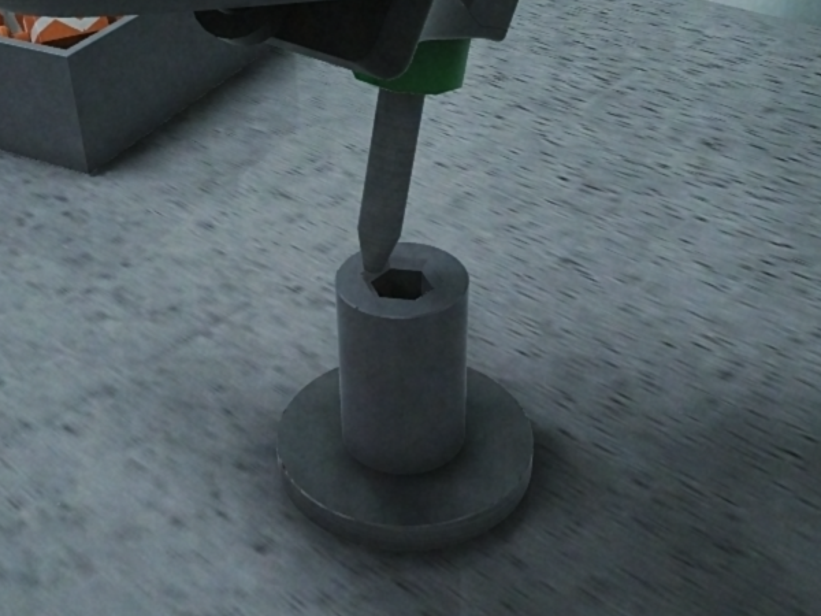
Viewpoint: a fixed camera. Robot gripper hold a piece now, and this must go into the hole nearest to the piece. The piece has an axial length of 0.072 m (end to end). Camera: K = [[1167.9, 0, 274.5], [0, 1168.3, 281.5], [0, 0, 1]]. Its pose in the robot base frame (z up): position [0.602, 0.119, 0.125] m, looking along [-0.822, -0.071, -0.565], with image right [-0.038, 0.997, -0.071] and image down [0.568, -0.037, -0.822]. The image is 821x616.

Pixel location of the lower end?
[372, 270]
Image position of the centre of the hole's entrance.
[401, 277]
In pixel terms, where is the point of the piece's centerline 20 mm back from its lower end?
[391, 153]
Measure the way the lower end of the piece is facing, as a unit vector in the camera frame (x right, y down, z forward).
[-0.11, 0.89, 0.44]
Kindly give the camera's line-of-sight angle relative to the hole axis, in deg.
56
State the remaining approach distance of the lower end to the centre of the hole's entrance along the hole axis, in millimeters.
3 mm
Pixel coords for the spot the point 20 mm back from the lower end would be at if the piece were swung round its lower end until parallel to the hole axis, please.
[369, 160]
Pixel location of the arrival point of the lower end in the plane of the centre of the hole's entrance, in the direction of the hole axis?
[373, 288]
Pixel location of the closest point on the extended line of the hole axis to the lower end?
[401, 260]
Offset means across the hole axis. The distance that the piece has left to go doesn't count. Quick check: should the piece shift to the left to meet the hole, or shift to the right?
It should shift to the right.
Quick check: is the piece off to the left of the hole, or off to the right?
It's off to the left.
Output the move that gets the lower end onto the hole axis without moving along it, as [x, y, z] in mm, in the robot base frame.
[-2.7, 4.7, 0.0]
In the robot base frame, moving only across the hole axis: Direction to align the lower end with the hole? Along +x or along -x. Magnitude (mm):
3 mm -x
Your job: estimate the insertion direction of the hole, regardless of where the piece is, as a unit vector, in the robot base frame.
[0.00, 0.00, -1.00]
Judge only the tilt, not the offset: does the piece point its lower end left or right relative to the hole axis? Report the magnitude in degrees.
10° left
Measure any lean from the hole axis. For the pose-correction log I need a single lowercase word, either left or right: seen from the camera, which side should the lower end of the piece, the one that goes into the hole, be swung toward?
right
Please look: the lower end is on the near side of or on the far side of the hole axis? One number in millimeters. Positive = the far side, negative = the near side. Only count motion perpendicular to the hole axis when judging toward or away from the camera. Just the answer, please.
-3
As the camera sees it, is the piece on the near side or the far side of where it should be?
the near side
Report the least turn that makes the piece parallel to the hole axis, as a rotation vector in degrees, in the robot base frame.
[10, 9, 0]
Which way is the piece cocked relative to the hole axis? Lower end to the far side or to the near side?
near side
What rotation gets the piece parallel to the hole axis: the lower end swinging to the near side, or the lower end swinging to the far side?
far side
